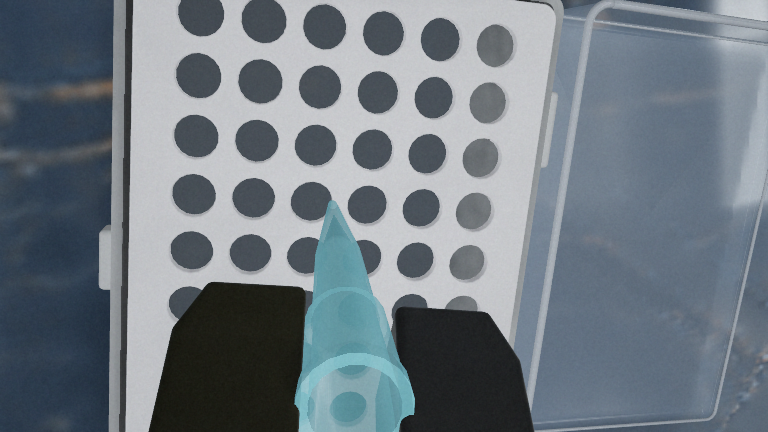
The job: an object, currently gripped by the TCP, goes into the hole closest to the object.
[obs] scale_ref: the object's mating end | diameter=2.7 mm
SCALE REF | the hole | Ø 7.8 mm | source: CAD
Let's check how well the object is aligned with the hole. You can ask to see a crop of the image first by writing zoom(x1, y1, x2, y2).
zoom(270, 140, 390, 260)
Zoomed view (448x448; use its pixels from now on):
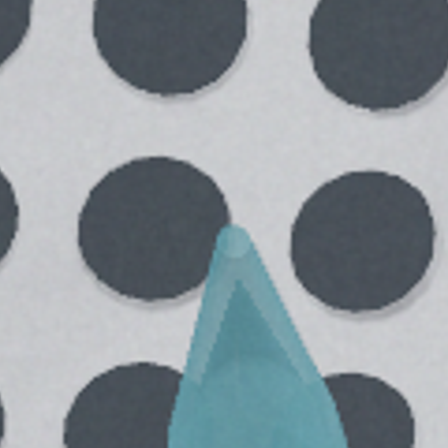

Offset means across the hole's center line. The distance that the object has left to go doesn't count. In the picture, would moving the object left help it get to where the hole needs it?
Yes

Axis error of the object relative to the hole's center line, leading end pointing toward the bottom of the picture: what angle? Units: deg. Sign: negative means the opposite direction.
-1
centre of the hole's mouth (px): (156, 234)
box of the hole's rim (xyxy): [78, 156, 234, 310]

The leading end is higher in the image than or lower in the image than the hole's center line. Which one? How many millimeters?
higher, 0.9 mm

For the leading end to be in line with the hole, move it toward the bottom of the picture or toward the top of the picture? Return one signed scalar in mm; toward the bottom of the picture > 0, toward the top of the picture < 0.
0.9
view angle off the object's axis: 13 degrees
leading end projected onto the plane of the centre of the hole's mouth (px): (220, 214)

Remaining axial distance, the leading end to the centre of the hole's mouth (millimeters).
Hard to tell when looking along the axis: roughly 0 to 14 mm. A side view would help.
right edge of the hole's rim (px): (235, 231)
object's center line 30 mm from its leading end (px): (255, 429)
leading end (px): (233, 241)
